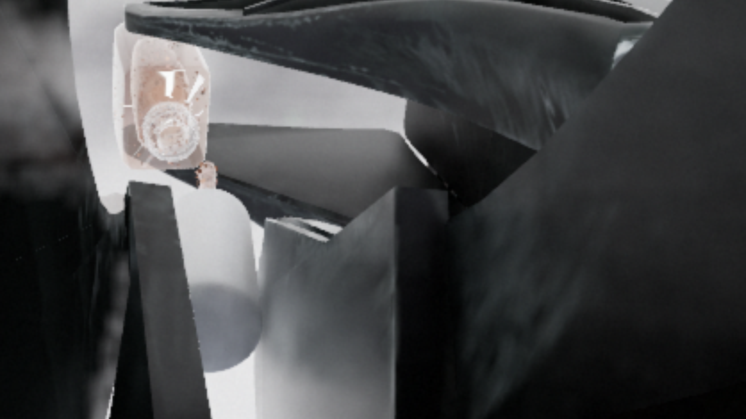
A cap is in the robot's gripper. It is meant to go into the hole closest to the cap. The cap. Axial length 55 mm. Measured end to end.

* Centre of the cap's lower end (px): [206, 168]
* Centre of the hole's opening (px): [173, 139]
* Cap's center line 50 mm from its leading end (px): [207, 314]
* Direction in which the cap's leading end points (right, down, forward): [-0.04, -0.32, 0.95]

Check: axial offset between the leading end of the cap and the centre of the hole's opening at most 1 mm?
No
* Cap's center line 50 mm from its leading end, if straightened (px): [264, 320]
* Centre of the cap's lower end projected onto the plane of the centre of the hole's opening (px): [198, 148]

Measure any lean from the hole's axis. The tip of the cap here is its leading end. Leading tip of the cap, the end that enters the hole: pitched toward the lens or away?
Away

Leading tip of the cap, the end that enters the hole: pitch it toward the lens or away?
Toward the lens

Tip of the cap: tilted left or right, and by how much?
Right by 8°

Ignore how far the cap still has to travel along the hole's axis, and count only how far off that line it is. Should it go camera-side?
Yes.

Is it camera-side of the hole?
No.
